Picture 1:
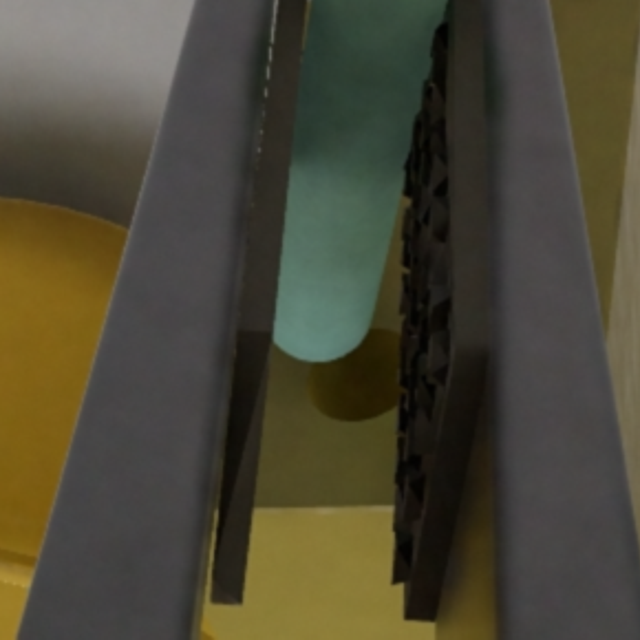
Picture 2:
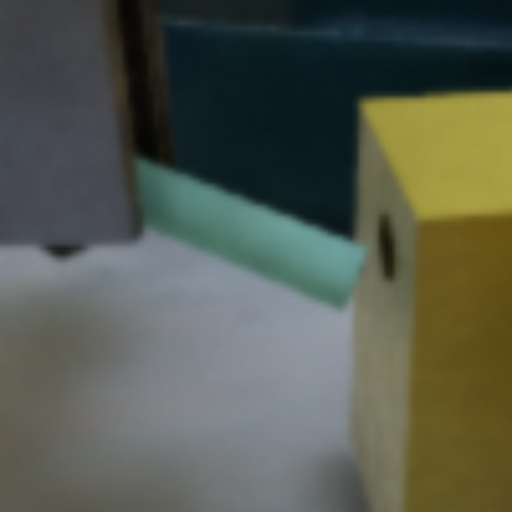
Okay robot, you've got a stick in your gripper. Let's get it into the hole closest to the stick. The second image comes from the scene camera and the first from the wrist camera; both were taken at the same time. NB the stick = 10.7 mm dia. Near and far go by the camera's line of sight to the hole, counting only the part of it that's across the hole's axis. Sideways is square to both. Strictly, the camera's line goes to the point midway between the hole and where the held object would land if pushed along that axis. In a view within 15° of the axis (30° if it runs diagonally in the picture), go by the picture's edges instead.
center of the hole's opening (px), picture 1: (363,374)
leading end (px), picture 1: (317,310)
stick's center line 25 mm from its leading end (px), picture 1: (337,206)
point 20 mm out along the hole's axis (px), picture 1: (308,235)
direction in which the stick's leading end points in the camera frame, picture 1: [-0.16, 0.49, 0.86]
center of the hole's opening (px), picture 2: (386,247)
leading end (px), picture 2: (356,280)
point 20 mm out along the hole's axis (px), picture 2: (266,257)
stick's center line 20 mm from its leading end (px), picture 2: (242,233)
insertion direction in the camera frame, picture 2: [0.99, -0.05, 0.17]
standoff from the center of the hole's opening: 5.8 mm
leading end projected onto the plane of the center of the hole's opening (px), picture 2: (391,277)
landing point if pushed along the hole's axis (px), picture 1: (332,348)

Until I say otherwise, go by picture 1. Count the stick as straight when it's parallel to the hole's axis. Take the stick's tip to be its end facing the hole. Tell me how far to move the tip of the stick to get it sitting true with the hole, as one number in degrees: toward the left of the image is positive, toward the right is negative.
-12°

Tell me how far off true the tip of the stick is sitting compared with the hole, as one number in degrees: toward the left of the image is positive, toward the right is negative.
12°

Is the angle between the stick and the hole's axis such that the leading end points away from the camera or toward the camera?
away

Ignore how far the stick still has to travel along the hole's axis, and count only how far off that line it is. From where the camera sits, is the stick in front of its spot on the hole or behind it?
behind

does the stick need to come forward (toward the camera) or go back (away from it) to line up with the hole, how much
forward, 4.7 mm
